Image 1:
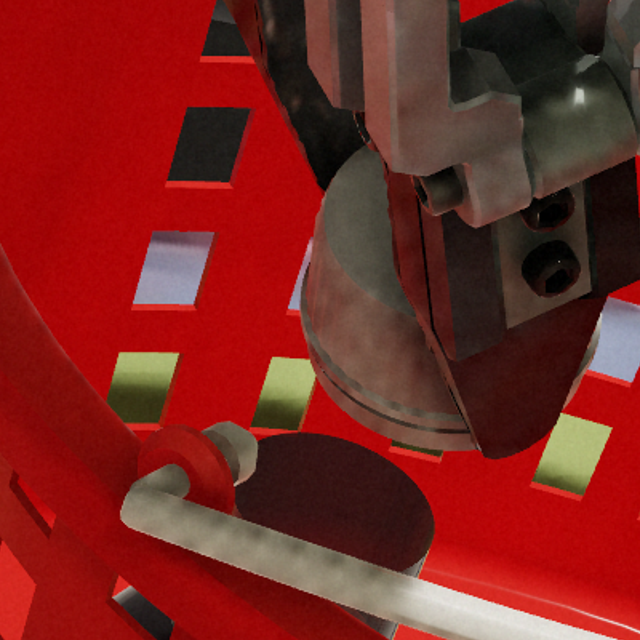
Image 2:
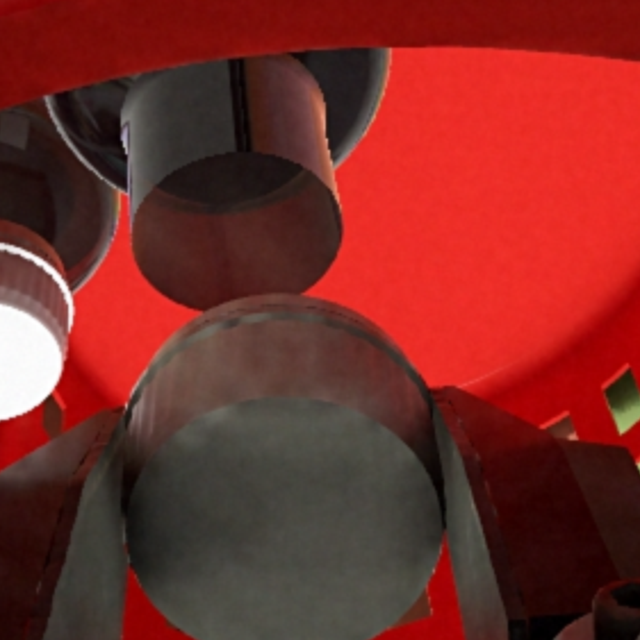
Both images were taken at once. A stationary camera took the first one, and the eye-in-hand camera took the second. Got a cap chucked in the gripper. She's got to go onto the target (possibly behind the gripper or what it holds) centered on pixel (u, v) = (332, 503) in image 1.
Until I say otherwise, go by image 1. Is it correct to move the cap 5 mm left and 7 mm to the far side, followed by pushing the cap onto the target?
Not yet. That move goes the wrong way. Swing the cap's tail end 9.4° right and 13.5° to the far side, pivoting on its leading end. Move the cap 5 mm left and 7 mm to the near side. Then guide it straight on.
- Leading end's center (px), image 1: [446, 345]
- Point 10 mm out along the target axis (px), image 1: [360, 430]
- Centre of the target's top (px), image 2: [237, 236]
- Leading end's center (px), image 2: [279, 423]
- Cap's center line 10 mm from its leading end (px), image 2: [281, 479]
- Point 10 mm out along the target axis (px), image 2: [245, 301]
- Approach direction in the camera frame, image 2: [-0.07, -0.63, 0.77]
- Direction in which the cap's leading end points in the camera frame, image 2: [0.01, -0.40, 0.92]
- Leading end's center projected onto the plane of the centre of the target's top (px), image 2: [261, 294]
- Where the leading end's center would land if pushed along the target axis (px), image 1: [393, 481]
